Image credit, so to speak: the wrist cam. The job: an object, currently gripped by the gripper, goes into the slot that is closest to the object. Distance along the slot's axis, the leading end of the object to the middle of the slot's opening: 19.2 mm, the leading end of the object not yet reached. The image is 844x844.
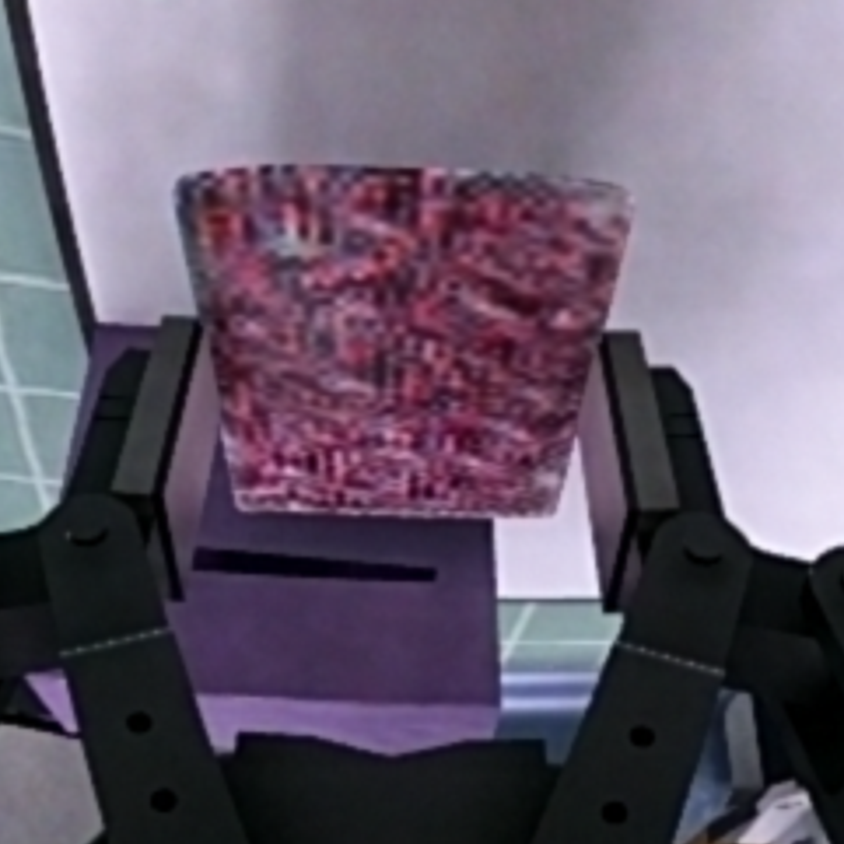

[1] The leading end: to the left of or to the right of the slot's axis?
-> Right

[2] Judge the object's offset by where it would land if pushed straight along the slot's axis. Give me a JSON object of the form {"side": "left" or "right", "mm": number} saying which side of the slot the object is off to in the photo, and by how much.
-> {"side": "right", "mm": 22.3}

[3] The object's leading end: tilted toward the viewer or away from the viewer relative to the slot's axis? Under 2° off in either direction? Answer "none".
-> none

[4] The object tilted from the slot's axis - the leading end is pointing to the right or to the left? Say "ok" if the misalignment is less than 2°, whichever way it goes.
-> ok
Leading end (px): [396, 514]
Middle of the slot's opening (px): [278, 564]
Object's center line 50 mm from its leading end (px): [399, 353]
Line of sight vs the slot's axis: 25.4°
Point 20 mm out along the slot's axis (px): [271, 517]
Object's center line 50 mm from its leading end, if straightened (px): [403, 353]
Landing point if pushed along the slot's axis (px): [394, 559]
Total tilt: 0.7°
